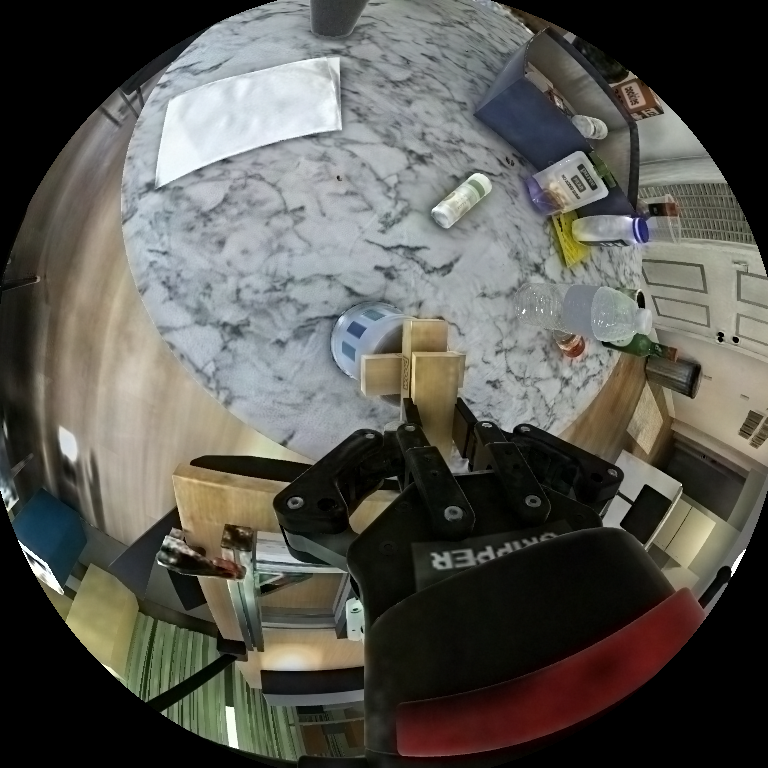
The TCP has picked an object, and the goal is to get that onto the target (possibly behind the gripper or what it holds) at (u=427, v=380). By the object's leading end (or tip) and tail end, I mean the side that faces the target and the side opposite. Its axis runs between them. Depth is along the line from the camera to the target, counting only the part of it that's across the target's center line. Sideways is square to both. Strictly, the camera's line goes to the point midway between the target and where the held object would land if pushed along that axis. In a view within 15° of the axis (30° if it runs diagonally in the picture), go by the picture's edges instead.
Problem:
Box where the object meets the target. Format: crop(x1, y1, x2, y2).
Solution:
crop(330, 260, 570, 500)
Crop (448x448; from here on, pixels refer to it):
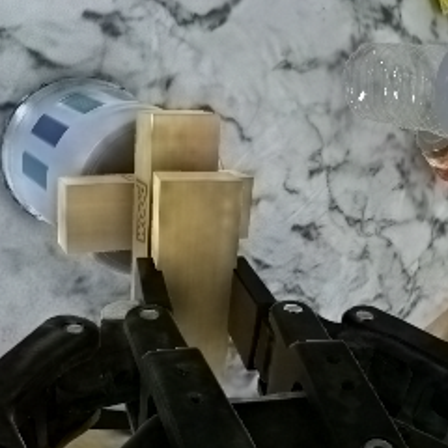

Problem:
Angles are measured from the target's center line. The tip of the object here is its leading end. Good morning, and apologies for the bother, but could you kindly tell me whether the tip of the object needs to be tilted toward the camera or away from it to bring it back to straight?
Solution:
Toward

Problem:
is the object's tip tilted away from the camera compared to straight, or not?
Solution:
yes

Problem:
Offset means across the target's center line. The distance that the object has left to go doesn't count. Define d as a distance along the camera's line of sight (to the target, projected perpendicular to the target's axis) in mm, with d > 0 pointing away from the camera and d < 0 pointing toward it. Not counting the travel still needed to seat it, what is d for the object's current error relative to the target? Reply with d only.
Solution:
11

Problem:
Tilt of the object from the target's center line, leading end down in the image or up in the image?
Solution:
Up

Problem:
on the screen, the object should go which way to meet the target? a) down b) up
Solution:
b

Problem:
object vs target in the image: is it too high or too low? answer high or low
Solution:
low

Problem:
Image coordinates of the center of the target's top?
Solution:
[182, 224]

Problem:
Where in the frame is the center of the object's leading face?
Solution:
[186, 280]

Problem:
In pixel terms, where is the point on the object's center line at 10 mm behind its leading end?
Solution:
[192, 292]

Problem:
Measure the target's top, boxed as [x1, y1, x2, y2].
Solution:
[142, 112, 222, 328]

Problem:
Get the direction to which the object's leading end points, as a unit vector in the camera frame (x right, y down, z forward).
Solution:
[-0.03, -0.29, 0.96]

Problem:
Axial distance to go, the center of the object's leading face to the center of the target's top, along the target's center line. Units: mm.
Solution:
7 mm

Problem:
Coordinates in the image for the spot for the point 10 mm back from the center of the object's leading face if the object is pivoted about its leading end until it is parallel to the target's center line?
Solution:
[200, 292]

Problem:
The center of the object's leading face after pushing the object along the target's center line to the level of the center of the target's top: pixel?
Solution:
[178, 273]
